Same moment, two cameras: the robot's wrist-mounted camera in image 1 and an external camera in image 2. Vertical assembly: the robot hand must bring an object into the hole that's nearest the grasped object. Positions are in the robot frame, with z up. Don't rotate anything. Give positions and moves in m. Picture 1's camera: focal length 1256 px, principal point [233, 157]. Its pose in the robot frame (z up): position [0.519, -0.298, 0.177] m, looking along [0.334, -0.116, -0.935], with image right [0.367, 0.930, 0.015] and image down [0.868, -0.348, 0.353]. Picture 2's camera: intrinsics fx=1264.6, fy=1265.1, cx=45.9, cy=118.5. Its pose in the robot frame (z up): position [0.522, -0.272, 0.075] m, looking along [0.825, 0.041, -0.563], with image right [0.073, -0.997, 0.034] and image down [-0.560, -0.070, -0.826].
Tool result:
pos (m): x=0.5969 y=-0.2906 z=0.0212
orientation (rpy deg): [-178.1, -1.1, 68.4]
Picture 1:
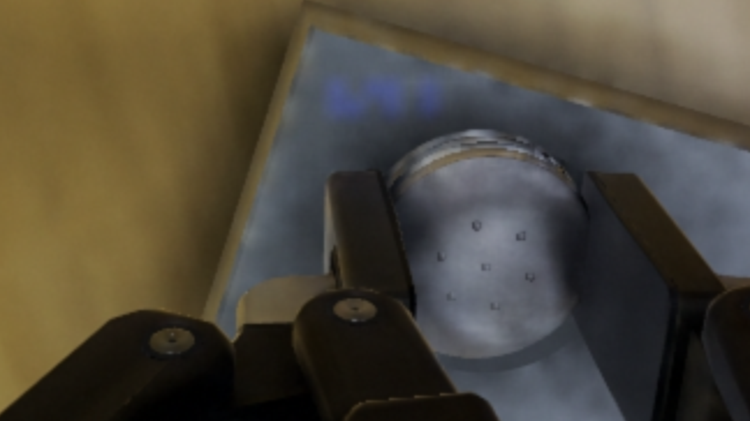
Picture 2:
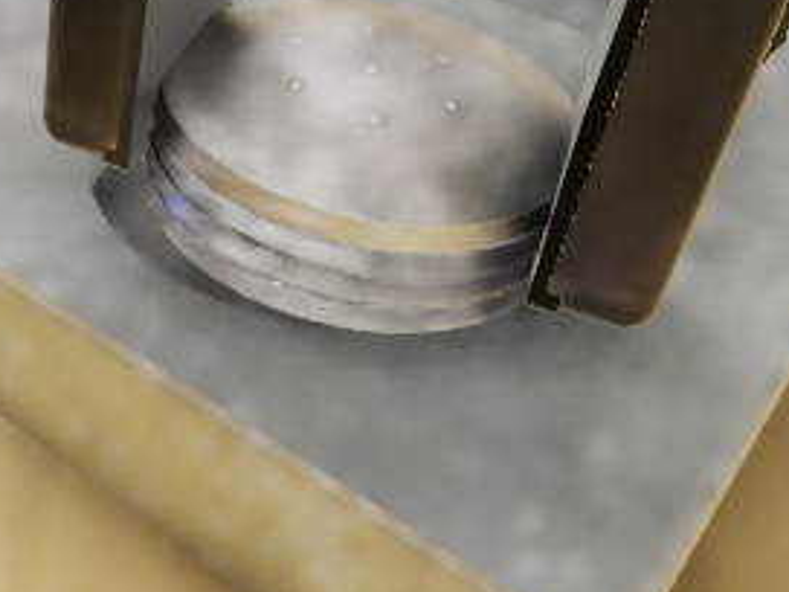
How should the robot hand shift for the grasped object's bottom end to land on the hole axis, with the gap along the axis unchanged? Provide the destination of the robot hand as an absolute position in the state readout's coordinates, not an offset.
x=0.6044 y=-0.2892 z=0.0212

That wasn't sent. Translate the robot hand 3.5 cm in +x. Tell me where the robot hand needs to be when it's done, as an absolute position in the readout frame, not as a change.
x=0.6319 y=-0.2906 z=0.0212
